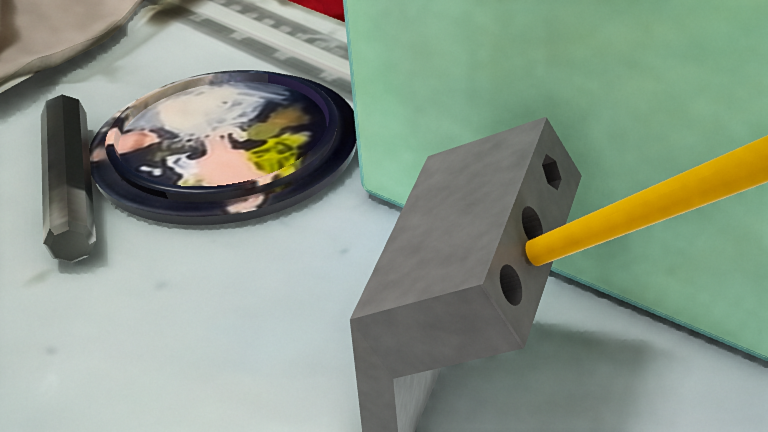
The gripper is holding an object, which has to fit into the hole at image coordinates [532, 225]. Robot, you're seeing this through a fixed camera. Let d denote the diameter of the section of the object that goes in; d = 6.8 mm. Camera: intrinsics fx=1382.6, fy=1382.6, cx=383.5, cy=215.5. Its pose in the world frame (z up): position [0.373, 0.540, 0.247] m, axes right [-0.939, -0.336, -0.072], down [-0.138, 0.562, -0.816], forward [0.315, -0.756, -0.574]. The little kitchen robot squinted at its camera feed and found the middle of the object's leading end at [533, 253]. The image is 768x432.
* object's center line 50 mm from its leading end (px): [725, 176]
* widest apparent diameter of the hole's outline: 41 px
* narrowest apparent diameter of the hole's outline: 19 px
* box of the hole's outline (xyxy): [521, 206, 543, 245]
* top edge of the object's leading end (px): [528, 240]
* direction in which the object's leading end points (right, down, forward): [-0.74, 0.34, 0.58]
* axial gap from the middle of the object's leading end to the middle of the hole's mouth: 1 mm
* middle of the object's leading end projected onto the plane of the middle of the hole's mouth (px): [528, 254]
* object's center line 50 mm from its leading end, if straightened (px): [737, 197]
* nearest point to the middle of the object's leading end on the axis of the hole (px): [537, 224]
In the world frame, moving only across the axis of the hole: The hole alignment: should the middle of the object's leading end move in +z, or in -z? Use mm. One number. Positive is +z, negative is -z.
2
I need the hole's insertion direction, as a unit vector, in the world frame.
[0.89, 0.00, -0.46]
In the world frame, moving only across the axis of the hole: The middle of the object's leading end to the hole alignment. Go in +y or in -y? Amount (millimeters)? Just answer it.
-y, 8 mm
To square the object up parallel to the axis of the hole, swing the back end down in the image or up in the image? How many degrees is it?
down, 6°
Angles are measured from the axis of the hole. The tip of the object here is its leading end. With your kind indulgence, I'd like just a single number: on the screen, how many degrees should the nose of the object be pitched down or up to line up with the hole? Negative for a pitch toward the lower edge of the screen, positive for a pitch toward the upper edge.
+6°
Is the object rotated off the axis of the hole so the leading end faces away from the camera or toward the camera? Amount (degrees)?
away, 3°
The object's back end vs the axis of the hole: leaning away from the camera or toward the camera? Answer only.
toward
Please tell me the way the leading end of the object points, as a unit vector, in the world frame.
[0.83, 0.00, -0.56]
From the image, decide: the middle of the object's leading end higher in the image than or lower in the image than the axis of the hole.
lower
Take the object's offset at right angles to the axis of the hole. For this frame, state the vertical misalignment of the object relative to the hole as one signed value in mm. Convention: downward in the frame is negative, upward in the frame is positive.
-6 mm
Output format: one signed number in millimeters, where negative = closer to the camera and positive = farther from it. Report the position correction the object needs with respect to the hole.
6
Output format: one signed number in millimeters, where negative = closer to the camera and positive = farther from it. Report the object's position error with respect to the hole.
-6
